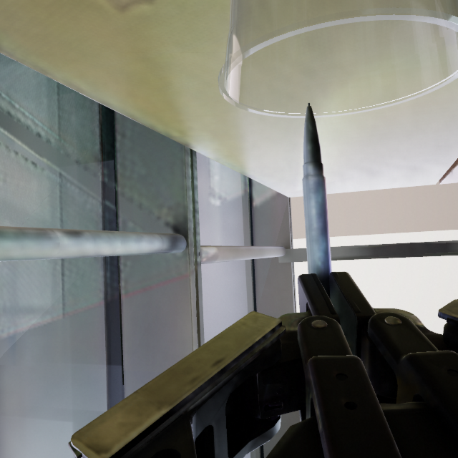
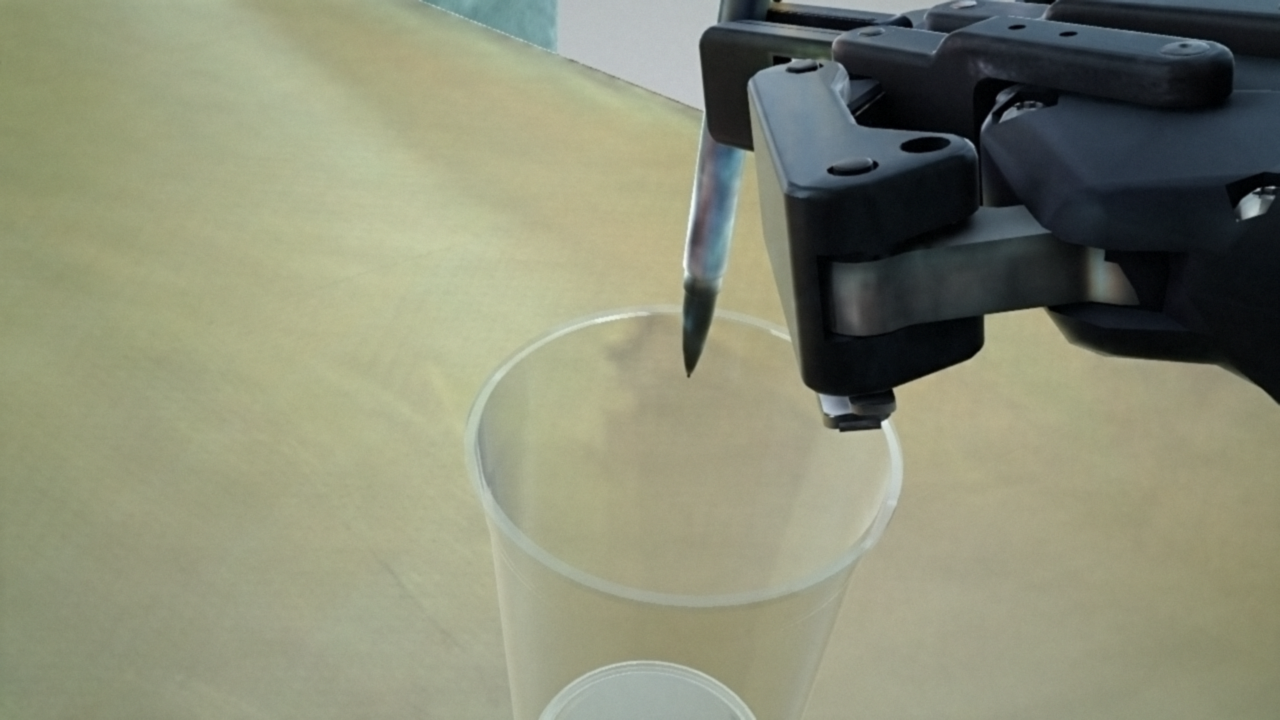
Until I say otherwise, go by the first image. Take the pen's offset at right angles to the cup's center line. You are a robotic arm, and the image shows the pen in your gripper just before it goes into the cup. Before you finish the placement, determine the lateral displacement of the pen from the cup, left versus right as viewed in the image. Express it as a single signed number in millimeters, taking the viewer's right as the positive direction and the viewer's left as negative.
-12.4 mm
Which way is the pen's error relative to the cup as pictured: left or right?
Left
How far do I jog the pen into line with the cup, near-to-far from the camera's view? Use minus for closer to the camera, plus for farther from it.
-8.9 mm
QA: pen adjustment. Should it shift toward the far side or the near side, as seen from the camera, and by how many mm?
Near side, 8.9 mm
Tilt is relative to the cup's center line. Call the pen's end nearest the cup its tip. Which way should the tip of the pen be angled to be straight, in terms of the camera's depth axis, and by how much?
Toward the camera, 2.7°
